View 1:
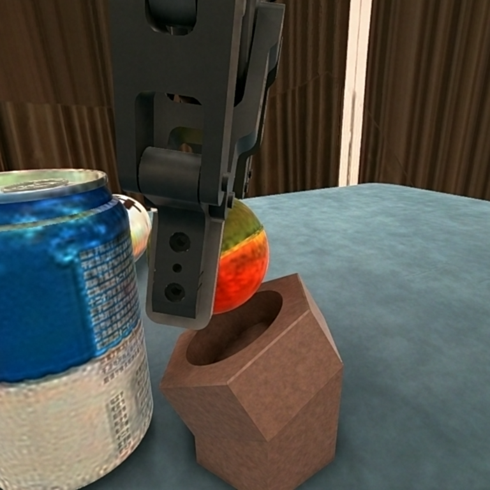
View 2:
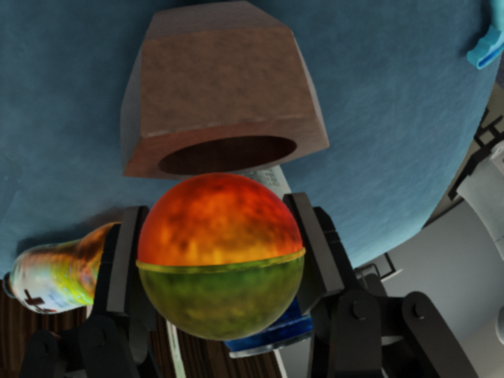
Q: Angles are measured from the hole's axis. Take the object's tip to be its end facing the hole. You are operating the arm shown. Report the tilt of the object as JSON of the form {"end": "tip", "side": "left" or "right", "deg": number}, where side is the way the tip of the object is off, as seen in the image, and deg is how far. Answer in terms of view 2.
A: {"end": "tip", "side": "right", "deg": 5}
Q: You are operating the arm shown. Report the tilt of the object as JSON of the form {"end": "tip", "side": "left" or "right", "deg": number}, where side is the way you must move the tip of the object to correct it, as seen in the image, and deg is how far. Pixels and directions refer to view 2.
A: {"end": "tip", "side": "left", "deg": 5}
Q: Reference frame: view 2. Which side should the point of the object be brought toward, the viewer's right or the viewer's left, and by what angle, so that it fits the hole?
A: The viewer's left, 5°
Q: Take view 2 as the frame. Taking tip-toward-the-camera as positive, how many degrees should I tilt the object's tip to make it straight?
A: 4 degrees
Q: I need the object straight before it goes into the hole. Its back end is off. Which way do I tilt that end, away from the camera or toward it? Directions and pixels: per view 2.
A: Away from the camera.
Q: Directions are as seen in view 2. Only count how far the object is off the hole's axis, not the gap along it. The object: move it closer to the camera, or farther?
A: Farther
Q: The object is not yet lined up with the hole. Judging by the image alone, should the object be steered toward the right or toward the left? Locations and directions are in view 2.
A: Toward the right
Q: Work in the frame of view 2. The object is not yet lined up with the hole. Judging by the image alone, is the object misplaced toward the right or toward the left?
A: Toward the left
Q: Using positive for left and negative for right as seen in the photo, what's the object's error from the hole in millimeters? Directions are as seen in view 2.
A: +4.8 mm
